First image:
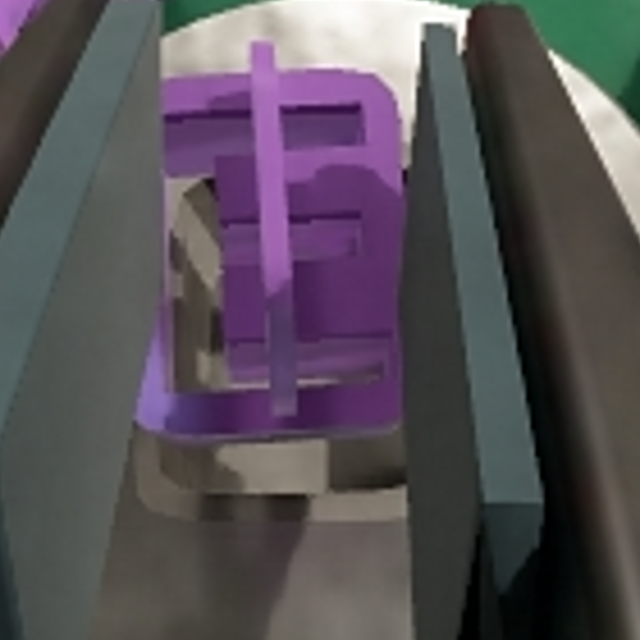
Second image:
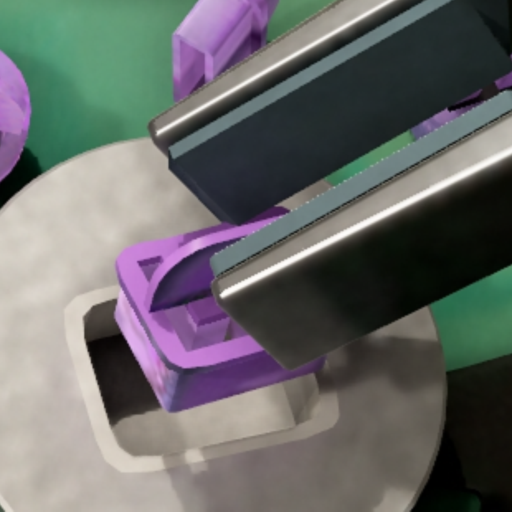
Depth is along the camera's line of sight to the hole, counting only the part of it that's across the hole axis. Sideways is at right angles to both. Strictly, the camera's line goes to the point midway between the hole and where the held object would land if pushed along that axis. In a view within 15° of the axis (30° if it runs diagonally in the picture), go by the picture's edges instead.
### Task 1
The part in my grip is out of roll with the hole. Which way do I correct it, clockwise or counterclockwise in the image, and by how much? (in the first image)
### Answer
Clockwise, by 6°.
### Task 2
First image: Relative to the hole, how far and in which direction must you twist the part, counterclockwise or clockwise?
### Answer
Twist it 6° clockwise.
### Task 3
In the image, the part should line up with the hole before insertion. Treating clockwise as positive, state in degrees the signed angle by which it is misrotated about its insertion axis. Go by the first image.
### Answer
-6°
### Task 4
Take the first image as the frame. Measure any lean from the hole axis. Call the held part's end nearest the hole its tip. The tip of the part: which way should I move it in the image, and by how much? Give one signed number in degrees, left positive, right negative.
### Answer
-10°
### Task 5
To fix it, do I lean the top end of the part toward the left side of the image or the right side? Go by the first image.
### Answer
Left side
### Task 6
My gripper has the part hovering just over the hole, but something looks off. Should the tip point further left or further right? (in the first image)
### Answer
Further right.
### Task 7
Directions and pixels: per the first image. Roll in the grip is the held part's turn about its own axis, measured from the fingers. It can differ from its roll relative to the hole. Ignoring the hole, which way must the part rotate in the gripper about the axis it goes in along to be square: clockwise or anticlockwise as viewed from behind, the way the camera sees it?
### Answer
clockwise
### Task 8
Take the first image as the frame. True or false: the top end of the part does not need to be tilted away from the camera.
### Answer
False
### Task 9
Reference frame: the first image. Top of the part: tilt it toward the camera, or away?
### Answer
Away
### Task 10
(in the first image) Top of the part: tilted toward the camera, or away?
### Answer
Toward
